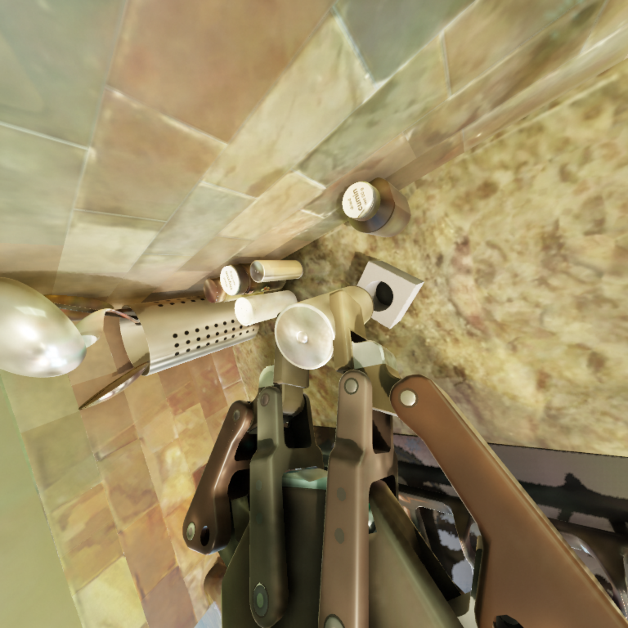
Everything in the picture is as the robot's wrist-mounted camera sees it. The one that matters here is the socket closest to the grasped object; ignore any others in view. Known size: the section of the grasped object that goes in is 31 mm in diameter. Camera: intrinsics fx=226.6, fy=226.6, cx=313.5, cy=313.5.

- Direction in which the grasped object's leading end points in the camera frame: [0.44, -0.20, 0.88]
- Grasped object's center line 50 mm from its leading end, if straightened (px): (315, 320)

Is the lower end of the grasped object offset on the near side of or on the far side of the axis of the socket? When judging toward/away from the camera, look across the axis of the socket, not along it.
Near side
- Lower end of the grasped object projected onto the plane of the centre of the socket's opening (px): (387, 293)
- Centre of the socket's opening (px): (377, 296)

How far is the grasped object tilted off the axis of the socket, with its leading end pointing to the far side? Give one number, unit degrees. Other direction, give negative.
8

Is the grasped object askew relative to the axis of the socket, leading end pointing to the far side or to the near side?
Far side

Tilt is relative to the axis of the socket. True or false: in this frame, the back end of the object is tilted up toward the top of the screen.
False

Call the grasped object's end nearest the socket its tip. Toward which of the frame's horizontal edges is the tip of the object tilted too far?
Toward the top edge
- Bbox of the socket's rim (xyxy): [363, 280, 393, 311]

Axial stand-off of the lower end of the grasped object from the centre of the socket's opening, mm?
Unclear at this size: roughly 76 to 102 mm. A closer look would help.
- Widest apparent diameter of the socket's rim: 31 px
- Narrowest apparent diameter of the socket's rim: 30 px
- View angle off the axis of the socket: 21°
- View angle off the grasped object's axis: 19°
